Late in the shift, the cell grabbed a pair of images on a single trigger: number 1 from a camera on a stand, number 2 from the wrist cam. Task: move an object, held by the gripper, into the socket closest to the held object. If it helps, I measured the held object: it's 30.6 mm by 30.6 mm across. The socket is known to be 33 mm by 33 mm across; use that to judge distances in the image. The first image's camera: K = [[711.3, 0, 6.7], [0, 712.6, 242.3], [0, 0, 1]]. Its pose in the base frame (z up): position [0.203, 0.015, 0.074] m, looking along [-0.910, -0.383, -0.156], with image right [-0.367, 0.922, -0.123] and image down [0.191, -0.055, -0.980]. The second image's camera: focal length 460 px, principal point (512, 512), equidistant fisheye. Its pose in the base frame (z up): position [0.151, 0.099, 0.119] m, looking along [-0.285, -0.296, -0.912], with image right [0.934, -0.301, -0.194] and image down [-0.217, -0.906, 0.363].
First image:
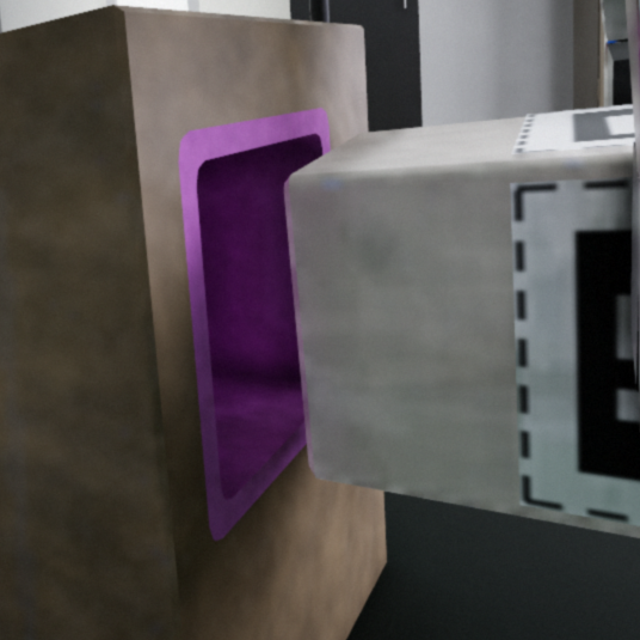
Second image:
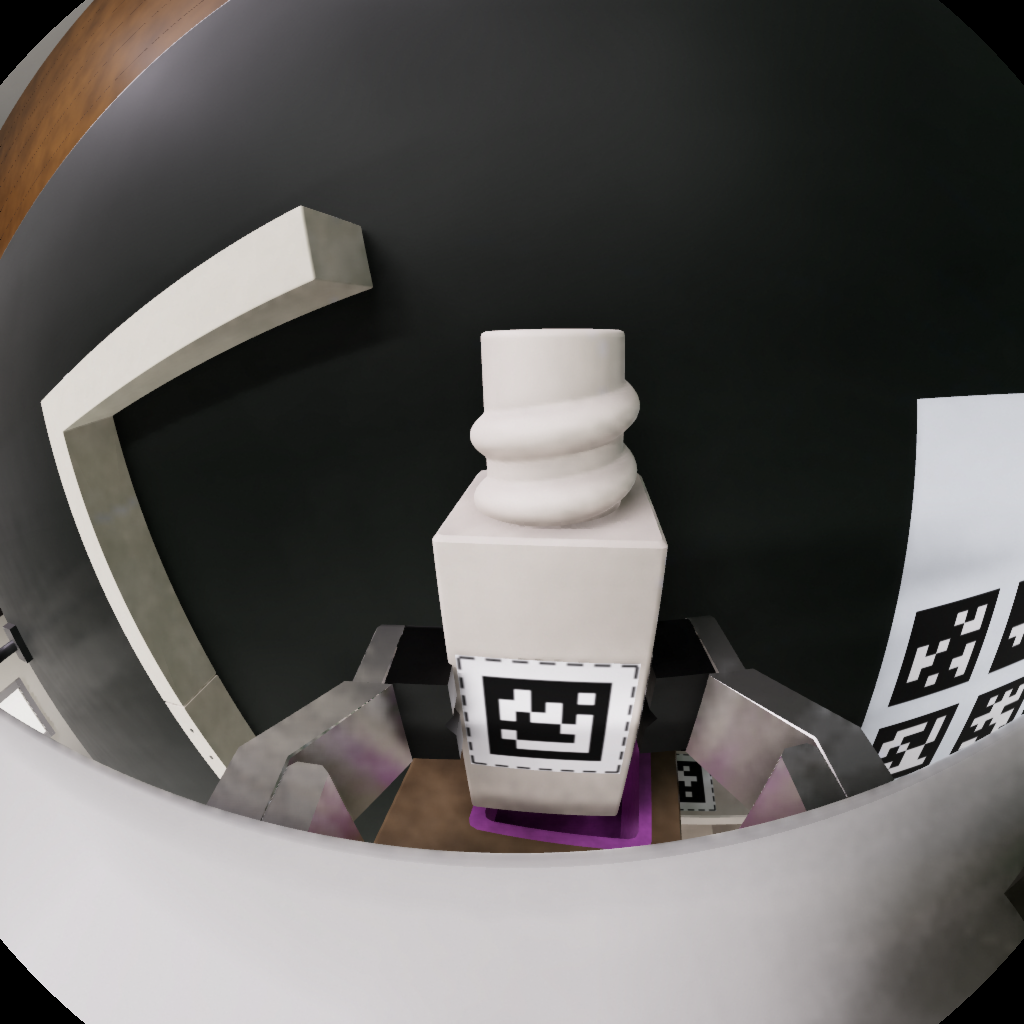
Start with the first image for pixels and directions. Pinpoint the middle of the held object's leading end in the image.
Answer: (334, 287)
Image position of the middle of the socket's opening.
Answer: (278, 297)
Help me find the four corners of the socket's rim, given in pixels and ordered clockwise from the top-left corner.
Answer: (194, 163), (321, 131), (335, 388), (222, 508)
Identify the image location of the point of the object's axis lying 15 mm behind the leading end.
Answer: (500, 291)
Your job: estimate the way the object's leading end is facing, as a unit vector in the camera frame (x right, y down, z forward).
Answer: [-0.78, 0.01, 0.62]
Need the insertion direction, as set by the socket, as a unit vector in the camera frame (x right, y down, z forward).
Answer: [-0.74, -0.01, 0.67]
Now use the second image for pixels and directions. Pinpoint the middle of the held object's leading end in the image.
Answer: (550, 760)
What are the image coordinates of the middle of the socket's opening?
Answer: (569, 773)
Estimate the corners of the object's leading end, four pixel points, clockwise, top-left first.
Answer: (495, 709), (615, 715), (617, 817), (471, 807)
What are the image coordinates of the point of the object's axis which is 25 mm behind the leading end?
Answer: (552, 682)
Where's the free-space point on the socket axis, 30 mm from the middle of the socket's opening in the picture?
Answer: (587, 682)
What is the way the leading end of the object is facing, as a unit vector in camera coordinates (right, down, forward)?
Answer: [0.03, 0.93, 0.37]
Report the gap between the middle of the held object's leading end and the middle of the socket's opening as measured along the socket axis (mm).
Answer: 4
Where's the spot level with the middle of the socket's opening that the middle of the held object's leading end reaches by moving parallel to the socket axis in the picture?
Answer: (548, 770)
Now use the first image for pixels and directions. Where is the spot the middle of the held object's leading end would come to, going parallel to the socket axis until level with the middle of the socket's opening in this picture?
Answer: (294, 285)
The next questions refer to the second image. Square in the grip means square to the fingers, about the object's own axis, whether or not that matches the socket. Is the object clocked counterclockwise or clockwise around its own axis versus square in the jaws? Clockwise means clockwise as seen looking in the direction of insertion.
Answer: Clockwise
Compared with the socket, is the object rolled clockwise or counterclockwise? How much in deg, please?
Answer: 3° counterclockwise
